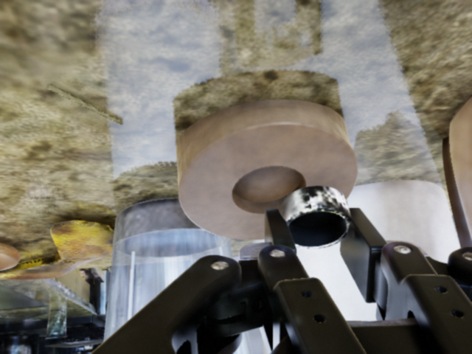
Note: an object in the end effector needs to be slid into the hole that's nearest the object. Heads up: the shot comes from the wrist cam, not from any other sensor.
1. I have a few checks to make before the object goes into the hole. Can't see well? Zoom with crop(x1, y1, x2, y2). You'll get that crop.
crop(230, 100, 460, 330)
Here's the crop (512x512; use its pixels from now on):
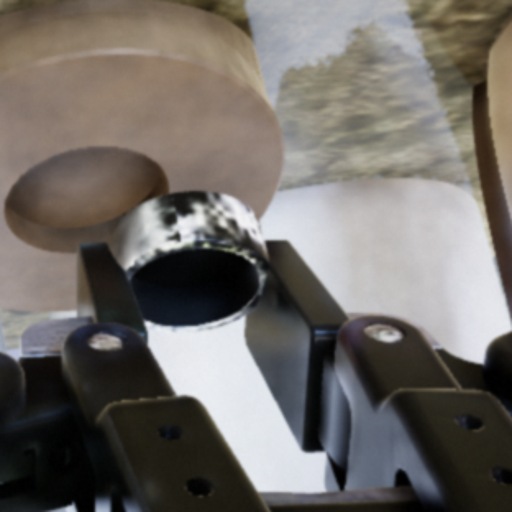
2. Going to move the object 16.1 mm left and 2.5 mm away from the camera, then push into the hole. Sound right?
No. Swing the object's back end 5 degrees right and 3 degrees away from the camera, pivoting on its leading end. Then make that move, and guide it straight in.
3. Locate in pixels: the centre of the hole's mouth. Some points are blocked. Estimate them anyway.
(86, 203)
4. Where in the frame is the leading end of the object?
(183, 239)
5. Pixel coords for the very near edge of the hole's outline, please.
(70, 150)
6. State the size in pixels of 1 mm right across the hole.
5.0
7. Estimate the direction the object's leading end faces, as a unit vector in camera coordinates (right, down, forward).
[-0.02, -0.74, 0.67]
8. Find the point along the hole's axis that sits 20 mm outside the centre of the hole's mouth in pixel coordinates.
(104, 286)
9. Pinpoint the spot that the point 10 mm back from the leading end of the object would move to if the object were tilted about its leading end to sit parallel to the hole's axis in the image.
(196, 285)
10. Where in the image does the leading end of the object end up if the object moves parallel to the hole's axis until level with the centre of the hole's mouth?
(164, 175)
